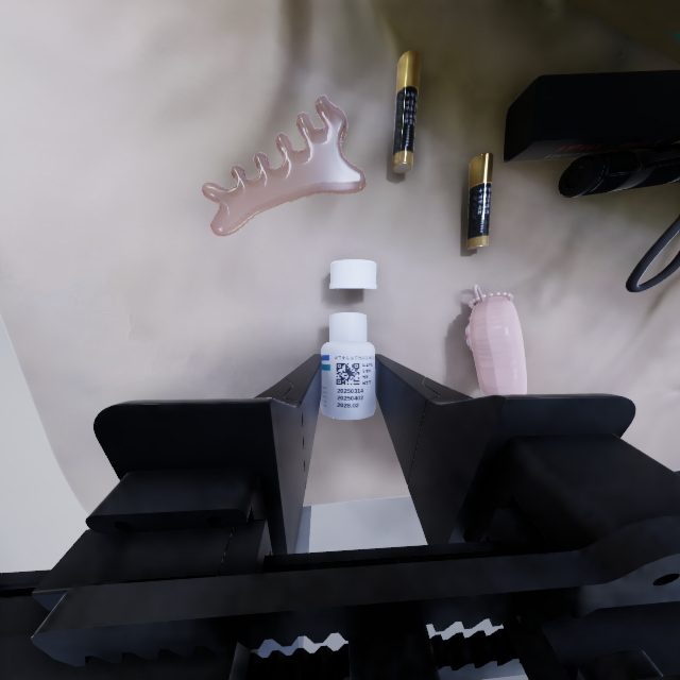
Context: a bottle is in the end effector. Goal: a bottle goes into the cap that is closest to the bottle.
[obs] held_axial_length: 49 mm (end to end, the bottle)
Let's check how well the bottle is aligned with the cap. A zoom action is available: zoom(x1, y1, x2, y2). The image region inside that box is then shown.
zoom(240, 270, 420, 450)
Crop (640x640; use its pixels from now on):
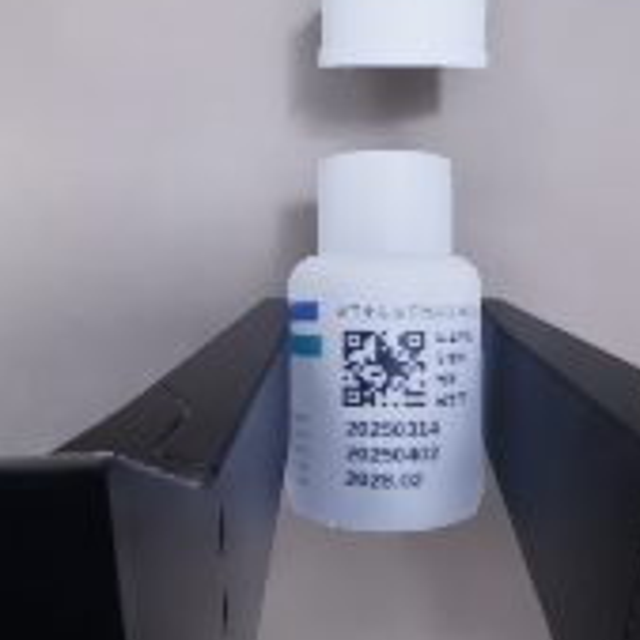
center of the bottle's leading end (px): (384, 164)
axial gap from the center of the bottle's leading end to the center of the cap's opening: 13.9 mm
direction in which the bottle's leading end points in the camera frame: [0.00, -1.00, 0.09]
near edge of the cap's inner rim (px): (402, 65)
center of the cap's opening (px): (401, 67)
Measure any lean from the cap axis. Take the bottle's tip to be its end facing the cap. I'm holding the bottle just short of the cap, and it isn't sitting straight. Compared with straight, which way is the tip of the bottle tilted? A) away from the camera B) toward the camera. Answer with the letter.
A
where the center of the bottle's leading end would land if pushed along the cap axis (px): (386, 65)
